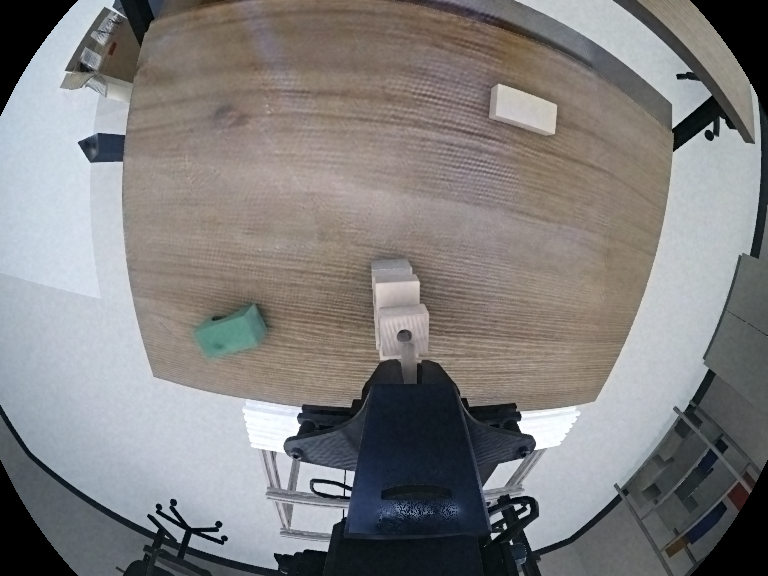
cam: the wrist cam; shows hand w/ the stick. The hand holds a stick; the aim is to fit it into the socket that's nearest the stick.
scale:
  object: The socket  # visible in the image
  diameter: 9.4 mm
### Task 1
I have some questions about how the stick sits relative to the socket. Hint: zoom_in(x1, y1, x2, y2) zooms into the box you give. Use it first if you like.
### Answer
zoom_in(350, 310, 450, 410)
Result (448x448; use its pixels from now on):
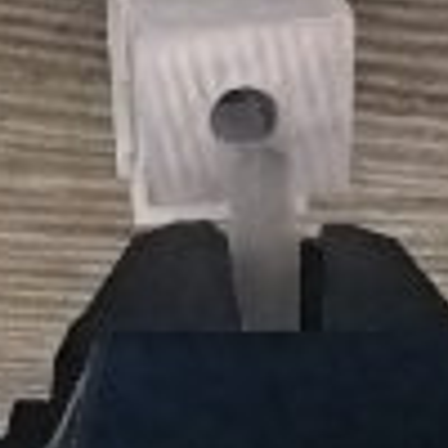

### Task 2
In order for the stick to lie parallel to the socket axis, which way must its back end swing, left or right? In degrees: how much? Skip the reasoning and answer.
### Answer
Right, 7 deg

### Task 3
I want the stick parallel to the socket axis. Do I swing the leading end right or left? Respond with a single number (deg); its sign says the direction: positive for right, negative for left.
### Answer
-7

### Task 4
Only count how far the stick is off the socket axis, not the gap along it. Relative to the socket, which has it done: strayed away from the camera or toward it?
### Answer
away
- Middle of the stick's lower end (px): [261, 172]
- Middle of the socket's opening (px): [244, 118]
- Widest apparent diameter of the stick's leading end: 64 px
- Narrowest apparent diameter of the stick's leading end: 53 px
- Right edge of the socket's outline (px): [277, 109]
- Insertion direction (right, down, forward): [-0.07, -0.35, 0.93]
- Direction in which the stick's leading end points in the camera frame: [0.06, -0.36, 0.93]
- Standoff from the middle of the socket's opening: 1 mm
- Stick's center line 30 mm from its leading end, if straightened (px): [295, 299]
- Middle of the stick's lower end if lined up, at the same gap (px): [245, 123]
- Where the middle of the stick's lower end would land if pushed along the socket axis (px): [260, 167]
